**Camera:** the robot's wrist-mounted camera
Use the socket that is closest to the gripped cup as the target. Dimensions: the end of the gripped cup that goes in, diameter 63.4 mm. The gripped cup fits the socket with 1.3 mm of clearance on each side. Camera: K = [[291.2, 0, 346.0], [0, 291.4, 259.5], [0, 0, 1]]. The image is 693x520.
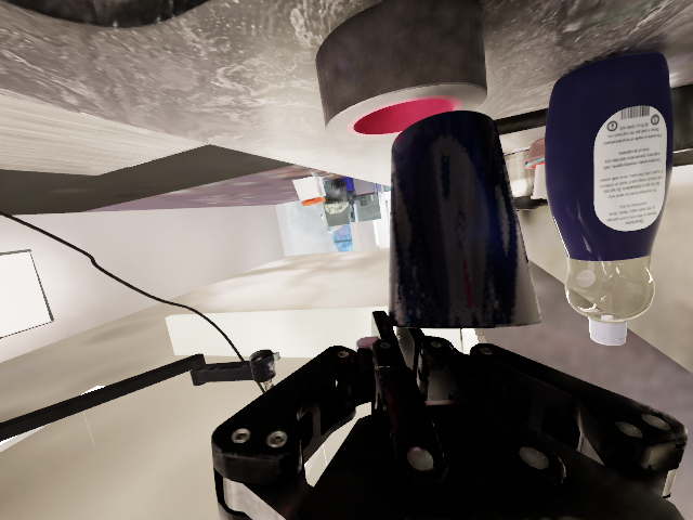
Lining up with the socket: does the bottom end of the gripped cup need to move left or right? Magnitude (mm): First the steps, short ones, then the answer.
Leading end at [441, 141], socket at [402, 119]
Gap along the axis ≈ 21.9 mm
Pushed straight in, it lands at [437, 102]
Its miss has a component of 37.2 px right
Scale that way ≈ 1.67 px/mm
Offset = 37.2 / 1.67 = 22.3 mm
=> 22.3 mm left
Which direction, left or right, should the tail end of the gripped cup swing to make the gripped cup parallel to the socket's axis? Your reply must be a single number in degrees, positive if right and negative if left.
1
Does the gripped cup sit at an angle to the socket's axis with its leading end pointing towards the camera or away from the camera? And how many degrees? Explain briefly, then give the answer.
If it were straight, the gripped cup would be seen about 80° from end-on
It's seen about 61° from end-on
Its tail end leans 80 - 61 = 19° towards the camera, so its leading end points away from the camera
=> 19° away
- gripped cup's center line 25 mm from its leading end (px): [445, 180]
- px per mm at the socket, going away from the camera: 0.4
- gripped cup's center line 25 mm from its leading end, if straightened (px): [445, 183]
